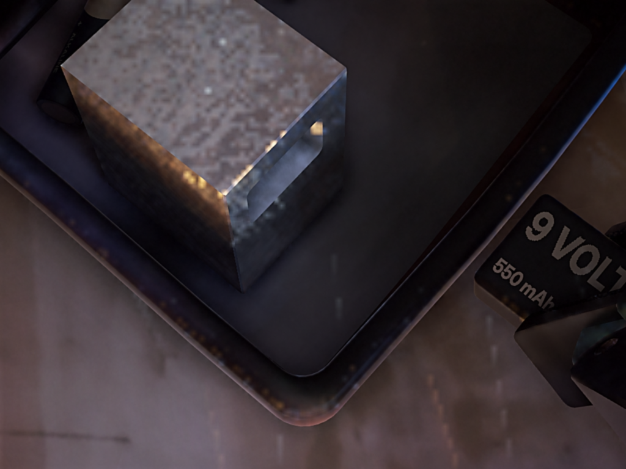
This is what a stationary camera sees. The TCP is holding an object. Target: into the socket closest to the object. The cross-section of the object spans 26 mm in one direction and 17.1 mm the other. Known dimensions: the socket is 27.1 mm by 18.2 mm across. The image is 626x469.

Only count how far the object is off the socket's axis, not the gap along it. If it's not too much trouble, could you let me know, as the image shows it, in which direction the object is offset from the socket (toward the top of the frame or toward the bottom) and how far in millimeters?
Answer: Toward the top of the frame, 17.9 mm
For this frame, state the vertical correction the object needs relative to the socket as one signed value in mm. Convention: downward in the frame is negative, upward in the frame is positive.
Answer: -17.9 mm
